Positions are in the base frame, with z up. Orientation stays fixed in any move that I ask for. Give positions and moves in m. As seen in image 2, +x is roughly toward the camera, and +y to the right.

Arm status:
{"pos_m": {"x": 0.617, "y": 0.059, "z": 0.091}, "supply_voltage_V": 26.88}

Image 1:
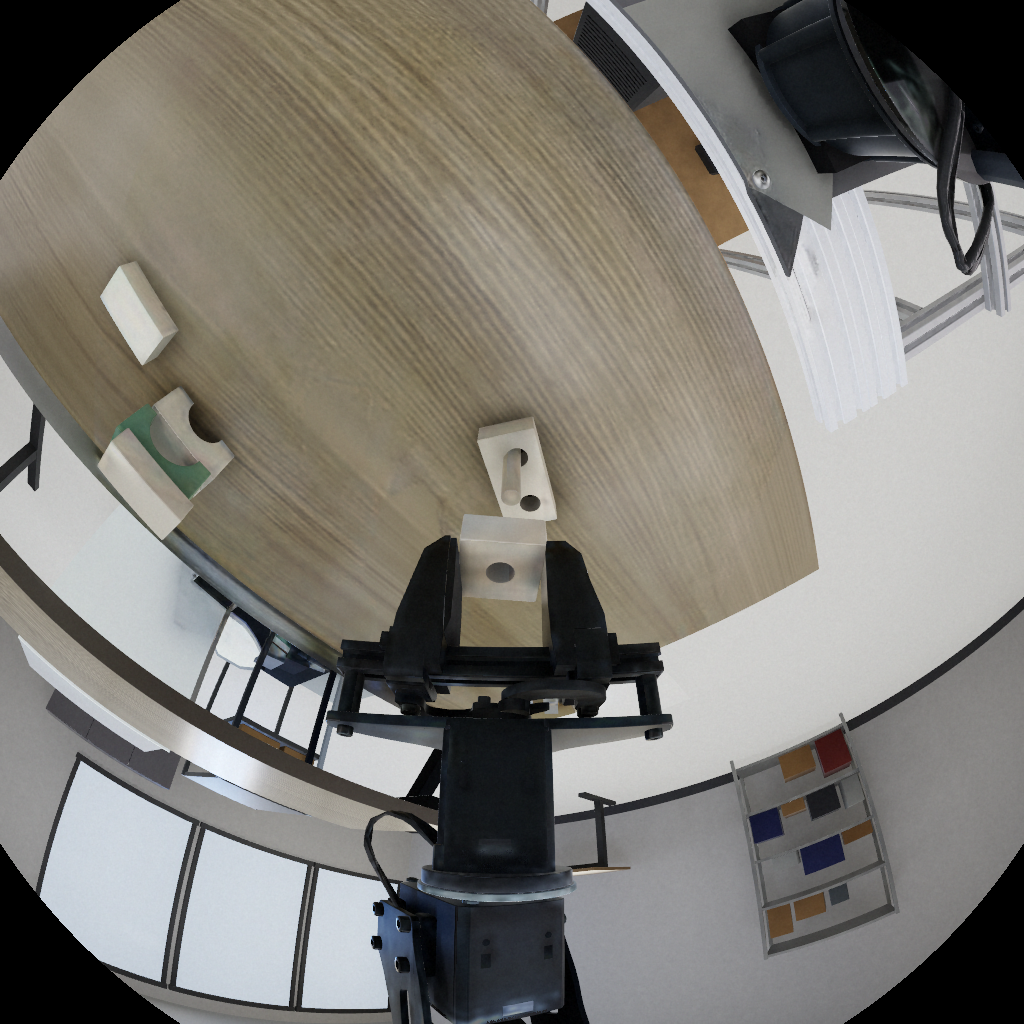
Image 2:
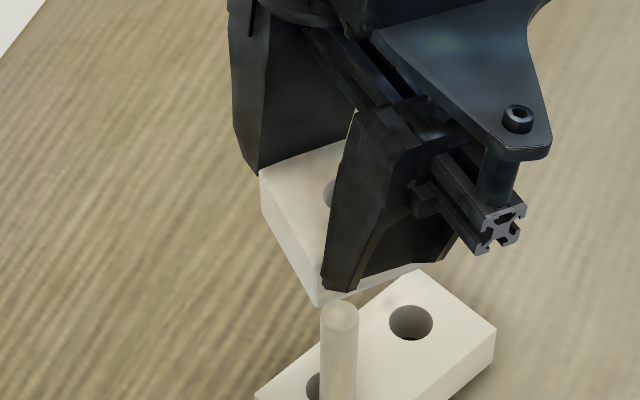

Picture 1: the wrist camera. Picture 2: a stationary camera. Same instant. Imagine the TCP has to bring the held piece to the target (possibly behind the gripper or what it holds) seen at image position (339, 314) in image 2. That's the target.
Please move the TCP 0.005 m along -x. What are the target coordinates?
{"x": 0.612, "y": 0.059, "z": 0.091}
